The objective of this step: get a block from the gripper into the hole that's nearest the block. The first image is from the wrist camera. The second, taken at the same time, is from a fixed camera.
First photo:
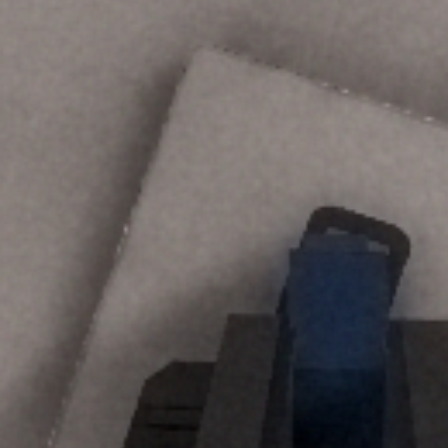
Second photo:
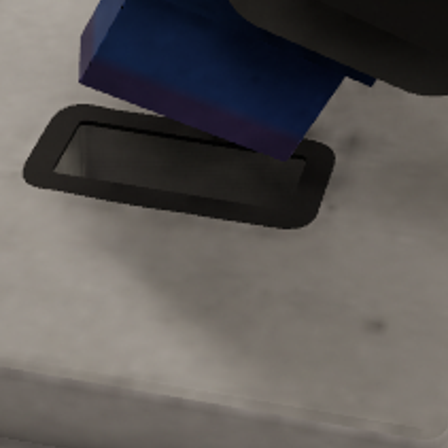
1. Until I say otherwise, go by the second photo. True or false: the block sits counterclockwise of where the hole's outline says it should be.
True.
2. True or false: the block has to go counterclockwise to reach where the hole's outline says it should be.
False.
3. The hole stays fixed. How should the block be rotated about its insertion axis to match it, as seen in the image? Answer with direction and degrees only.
clockwise 18 degrees
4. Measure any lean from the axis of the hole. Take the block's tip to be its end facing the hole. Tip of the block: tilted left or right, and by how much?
Left by 27°
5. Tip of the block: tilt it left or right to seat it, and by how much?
Right by 27°
